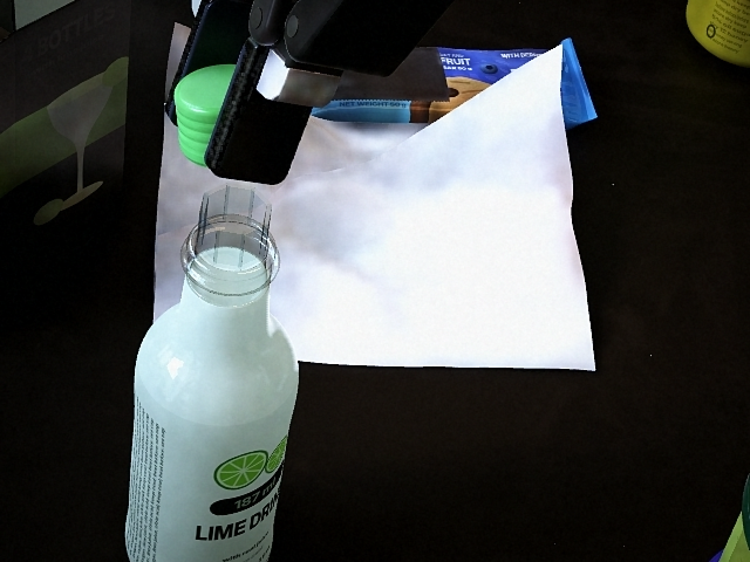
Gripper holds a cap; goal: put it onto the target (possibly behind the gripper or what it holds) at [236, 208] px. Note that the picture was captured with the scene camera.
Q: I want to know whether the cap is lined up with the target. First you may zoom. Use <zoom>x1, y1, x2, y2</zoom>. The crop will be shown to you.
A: <zoom>100, 70, 360, 330</zoom>
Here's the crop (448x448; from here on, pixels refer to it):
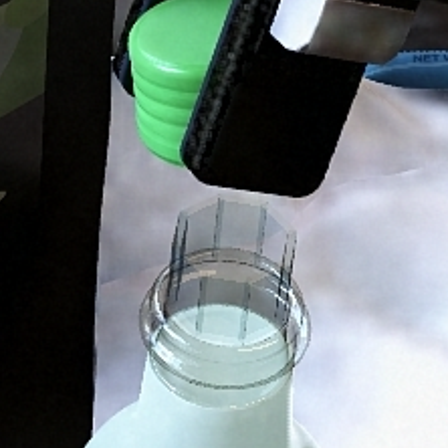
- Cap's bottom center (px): [222, 127]
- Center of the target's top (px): [235, 238]
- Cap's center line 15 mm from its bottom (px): [213, 42]
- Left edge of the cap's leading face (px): [138, 130]
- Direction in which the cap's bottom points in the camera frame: [0.05, 0.81, 0.59]
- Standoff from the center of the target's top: 26.7 mm
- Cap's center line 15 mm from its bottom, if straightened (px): [229, 54]
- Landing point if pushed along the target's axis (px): [209, 250]
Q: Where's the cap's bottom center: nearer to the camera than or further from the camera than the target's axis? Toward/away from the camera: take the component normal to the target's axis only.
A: Nearer
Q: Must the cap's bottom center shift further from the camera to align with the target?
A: Yes
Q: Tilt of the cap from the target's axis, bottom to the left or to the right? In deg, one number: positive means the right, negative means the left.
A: +10
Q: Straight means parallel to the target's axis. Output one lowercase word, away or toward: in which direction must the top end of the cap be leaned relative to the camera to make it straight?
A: toward
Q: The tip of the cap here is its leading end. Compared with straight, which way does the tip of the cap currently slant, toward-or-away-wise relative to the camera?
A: Toward the camera
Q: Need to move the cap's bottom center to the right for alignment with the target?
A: Yes
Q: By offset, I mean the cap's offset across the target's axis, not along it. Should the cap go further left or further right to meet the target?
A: right
